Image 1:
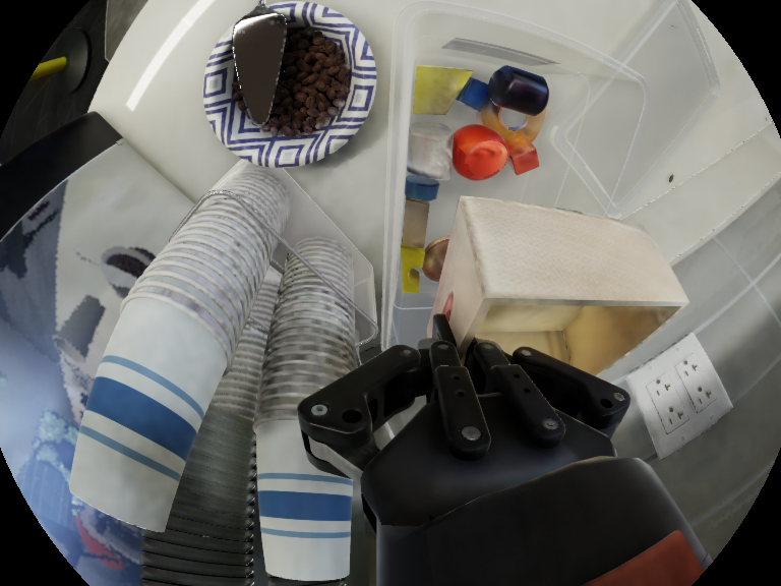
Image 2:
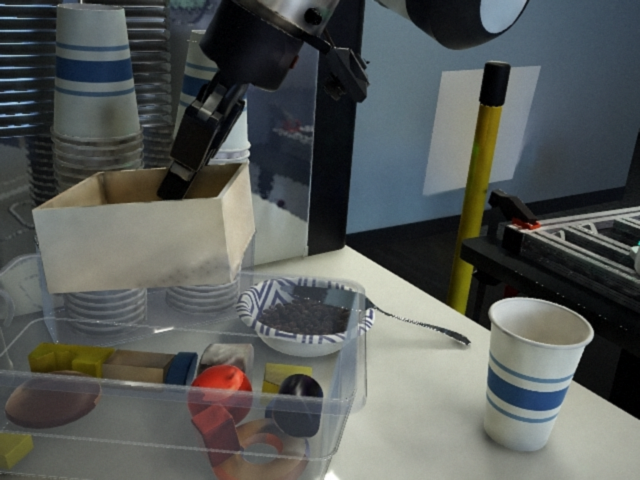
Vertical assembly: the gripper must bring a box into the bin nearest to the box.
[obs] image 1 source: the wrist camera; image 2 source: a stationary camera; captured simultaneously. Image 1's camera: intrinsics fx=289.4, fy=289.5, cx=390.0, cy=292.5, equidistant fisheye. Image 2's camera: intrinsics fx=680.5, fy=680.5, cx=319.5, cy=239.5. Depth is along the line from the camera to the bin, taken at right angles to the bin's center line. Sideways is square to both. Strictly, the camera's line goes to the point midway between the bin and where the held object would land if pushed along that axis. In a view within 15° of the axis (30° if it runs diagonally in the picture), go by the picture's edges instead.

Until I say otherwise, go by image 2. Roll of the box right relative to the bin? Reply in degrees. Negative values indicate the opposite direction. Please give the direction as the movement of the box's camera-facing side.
1.3

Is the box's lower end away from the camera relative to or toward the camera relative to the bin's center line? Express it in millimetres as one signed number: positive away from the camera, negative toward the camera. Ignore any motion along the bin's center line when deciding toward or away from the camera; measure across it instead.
2.7

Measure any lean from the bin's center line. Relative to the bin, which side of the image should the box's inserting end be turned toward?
Left

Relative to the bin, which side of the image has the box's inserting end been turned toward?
Right

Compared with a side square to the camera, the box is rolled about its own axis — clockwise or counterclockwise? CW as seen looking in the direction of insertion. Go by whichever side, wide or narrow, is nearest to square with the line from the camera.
clockwise

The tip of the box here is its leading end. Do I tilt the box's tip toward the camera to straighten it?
No.

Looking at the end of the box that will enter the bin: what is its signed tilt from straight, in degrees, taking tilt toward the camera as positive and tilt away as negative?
7.0°
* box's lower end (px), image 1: (530, 283)
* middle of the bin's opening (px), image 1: (508, 241)
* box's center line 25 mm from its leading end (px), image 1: (540, 313)
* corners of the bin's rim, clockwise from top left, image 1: (410, 9), (647, 88), (531, 343), (388, 354)
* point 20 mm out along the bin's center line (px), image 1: (518, 256)
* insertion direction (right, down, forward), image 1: [-0.08, -0.71, 0.70]
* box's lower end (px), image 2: (163, 258)
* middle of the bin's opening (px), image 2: (163, 315)
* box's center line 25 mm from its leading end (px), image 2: (158, 228)
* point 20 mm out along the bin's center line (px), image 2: (162, 293)
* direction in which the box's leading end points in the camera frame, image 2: [0.07, 0.95, 0.29]
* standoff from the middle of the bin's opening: 50.3 mm
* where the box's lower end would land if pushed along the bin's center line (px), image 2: (164, 314)
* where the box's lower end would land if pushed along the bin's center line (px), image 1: (505, 240)

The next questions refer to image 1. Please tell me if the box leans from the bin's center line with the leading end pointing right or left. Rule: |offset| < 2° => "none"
right

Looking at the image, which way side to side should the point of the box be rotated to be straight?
Left
